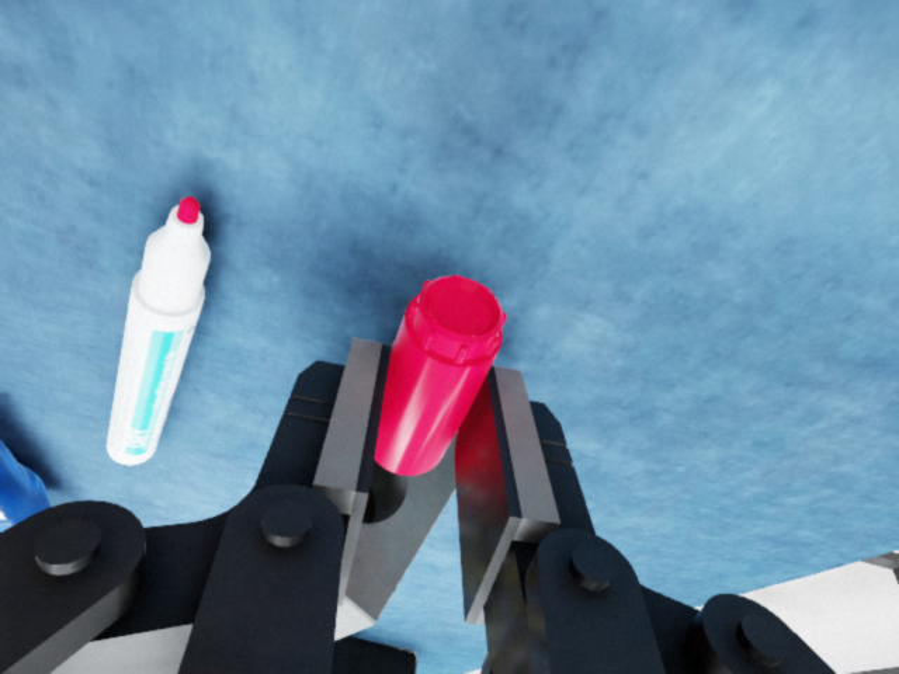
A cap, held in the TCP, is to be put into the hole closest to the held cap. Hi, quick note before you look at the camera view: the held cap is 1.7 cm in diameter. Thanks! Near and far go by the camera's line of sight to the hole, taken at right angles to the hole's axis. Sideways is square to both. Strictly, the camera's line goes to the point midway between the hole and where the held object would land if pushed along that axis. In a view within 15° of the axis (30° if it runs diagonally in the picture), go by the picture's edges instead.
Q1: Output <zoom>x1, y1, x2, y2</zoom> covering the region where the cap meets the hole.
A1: <zoom>270, 180, 660, 570</zoom>
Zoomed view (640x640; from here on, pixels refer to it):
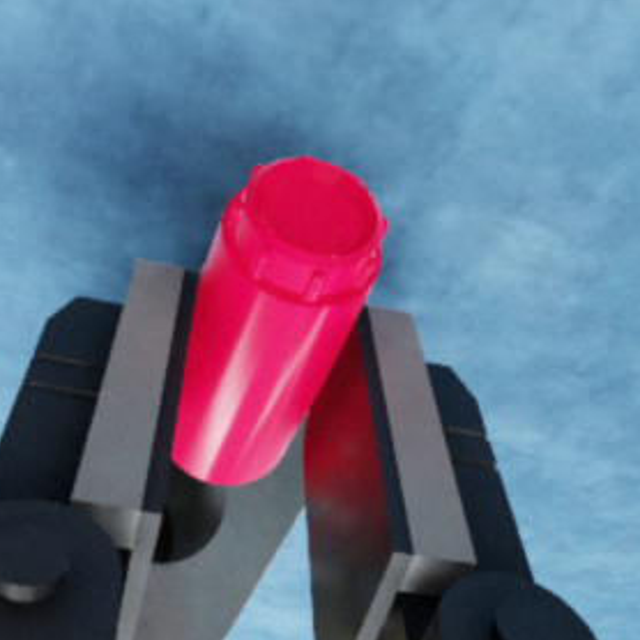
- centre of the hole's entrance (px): (157, 486)
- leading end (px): (223, 425)
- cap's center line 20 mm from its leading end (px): (258, 342)
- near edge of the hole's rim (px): (103, 535)
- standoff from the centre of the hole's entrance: 1.93 cm
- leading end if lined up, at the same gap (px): (215, 434)
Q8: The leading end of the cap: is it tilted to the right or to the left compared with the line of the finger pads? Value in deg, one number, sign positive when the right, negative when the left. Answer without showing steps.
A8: -1
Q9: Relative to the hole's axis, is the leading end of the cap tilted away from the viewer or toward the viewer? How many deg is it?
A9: 8° away
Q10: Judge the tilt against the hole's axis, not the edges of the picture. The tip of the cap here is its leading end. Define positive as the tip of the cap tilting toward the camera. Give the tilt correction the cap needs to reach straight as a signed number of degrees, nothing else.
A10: 8
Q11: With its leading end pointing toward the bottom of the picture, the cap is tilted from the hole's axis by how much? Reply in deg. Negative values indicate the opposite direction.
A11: 12
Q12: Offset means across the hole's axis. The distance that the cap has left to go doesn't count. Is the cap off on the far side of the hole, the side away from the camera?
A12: Yes
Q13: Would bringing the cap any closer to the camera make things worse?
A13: No
